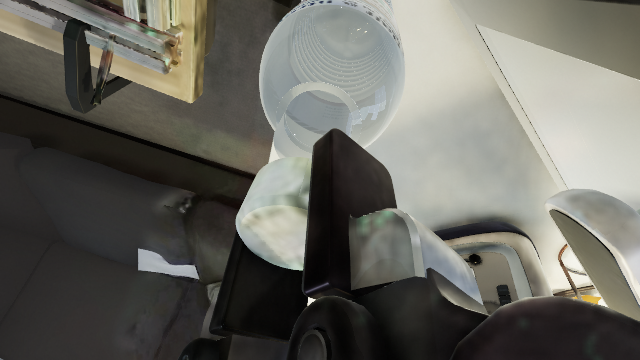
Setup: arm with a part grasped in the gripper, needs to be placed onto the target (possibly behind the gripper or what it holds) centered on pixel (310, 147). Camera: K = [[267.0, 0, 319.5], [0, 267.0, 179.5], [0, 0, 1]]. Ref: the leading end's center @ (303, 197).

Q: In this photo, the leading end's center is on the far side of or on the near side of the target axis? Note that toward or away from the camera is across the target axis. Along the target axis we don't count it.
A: Far side
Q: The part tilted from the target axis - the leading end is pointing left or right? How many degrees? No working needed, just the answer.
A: Left, 1°
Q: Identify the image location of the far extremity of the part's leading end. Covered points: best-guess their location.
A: (293, 227)
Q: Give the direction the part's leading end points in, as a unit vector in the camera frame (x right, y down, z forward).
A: [0.14, -0.66, 0.74]
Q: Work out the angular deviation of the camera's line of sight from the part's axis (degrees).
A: 47°
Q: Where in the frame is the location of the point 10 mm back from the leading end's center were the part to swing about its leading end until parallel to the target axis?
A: (294, 227)
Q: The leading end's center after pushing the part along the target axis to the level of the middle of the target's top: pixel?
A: (315, 155)
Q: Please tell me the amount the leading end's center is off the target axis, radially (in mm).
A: 3.3 mm
